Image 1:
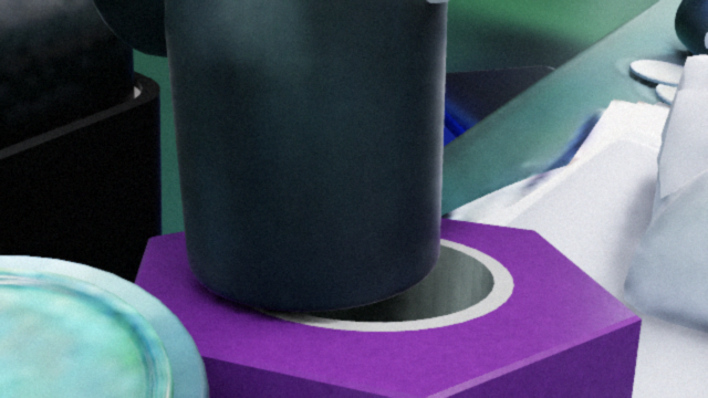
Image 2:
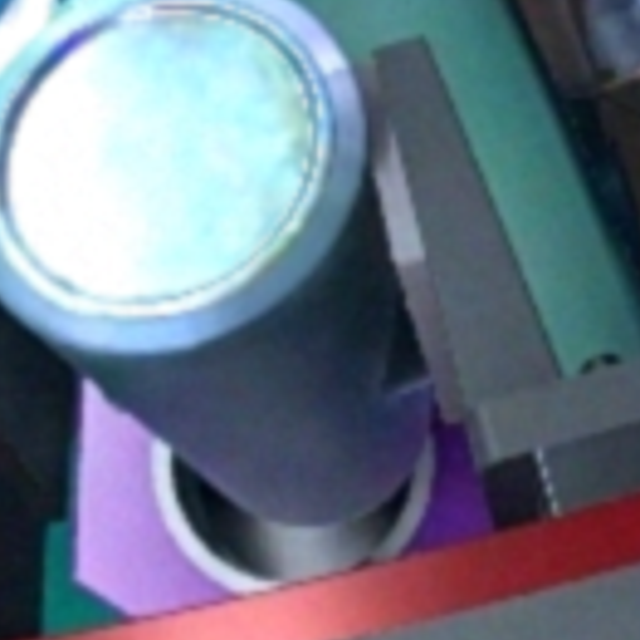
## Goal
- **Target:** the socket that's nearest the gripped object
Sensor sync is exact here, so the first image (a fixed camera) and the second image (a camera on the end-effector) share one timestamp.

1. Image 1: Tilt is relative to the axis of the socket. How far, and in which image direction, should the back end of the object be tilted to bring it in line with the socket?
2° to the right
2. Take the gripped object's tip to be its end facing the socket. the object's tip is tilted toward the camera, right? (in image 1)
no
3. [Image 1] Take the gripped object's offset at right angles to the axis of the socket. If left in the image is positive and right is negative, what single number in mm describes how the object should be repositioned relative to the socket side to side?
-10.2 mm
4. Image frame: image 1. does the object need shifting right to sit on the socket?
yes
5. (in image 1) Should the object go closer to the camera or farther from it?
Farther
